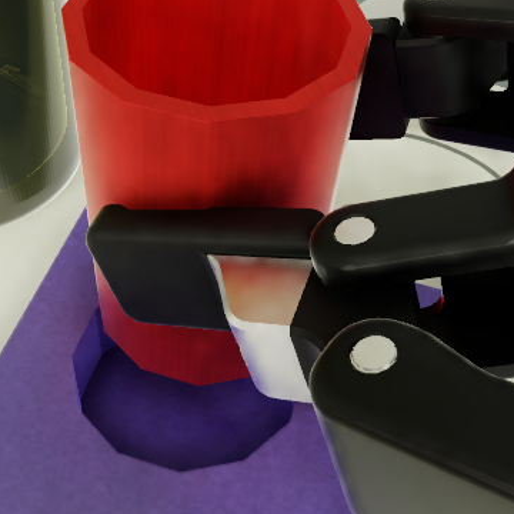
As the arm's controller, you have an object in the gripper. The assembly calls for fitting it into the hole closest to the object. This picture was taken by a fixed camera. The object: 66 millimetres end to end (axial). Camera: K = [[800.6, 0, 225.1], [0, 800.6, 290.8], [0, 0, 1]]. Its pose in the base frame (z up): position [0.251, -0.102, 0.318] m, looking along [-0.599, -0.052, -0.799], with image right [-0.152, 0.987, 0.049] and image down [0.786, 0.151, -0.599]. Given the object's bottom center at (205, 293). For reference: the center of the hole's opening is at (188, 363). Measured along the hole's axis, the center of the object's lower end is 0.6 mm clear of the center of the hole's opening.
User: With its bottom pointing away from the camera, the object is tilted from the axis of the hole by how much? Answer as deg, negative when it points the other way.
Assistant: -1
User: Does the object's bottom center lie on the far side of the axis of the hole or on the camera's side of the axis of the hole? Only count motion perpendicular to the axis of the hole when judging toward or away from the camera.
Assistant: Far side
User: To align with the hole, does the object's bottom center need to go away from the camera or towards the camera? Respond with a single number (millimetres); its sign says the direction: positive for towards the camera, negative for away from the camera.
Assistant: 17
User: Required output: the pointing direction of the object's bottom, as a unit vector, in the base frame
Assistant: [0.01, 0.00, -1.00]
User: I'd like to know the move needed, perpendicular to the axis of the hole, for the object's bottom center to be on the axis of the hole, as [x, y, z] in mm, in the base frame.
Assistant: [17.3, -0.4, 0.0]
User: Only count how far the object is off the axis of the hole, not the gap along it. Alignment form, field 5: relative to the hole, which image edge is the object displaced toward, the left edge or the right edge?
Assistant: Right edge
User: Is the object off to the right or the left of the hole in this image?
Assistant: The right
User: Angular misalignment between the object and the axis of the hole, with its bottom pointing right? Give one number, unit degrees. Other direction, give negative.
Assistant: 0
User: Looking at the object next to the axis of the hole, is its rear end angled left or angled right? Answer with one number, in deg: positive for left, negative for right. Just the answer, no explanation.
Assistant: 0
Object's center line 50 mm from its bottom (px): (213, 105)
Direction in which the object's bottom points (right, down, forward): [-0.05, 0.61, 0.79]
